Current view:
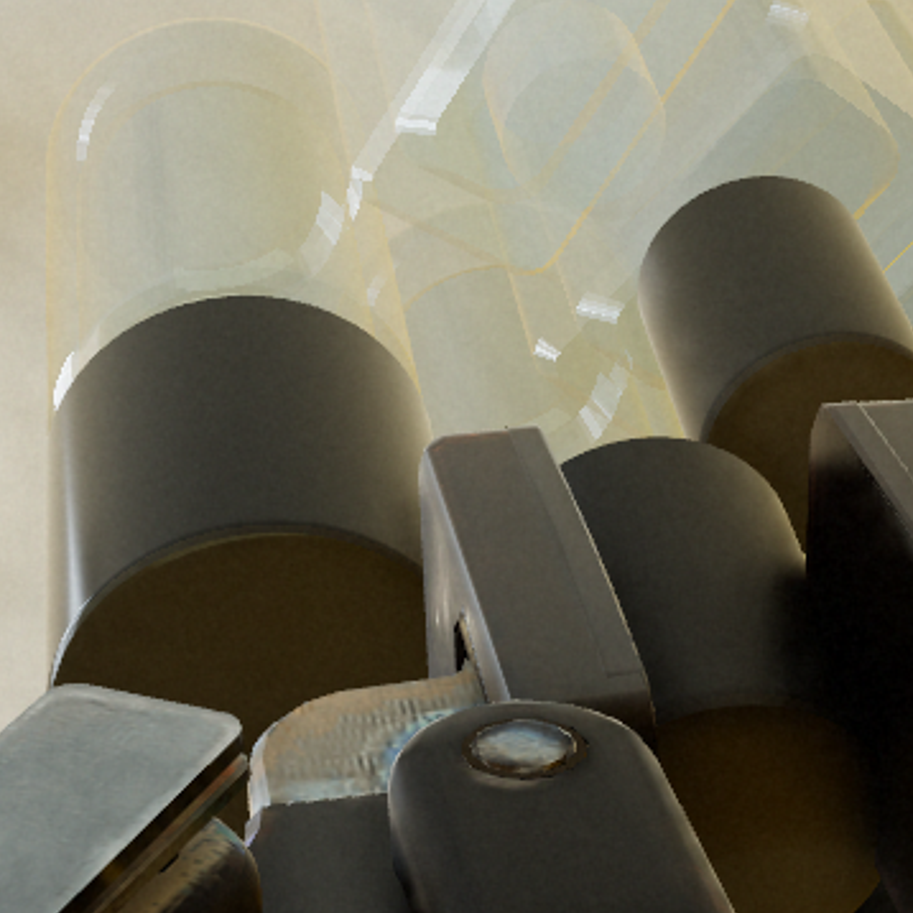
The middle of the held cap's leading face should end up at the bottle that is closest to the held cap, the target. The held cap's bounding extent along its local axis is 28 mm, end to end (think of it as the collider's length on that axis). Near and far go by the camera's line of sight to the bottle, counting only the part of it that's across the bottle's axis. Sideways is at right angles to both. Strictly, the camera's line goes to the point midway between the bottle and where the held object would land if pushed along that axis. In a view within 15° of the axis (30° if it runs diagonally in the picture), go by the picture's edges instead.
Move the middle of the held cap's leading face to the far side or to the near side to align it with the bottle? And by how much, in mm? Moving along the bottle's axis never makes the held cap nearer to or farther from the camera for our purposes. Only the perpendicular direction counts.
Near side, 5 mm
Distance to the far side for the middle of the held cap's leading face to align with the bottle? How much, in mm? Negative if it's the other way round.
-5
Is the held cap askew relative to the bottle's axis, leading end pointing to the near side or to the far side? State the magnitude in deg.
0°
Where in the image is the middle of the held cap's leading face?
[640, 567]
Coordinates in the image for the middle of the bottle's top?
[584, 134]
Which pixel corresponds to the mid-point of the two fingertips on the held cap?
[671, 567]
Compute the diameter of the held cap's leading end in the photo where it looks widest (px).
308 px
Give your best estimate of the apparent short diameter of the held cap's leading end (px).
248 px
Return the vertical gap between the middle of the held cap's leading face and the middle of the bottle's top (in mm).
49 mm
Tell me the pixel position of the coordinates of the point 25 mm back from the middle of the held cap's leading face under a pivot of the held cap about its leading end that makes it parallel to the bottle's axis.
[718, 814]
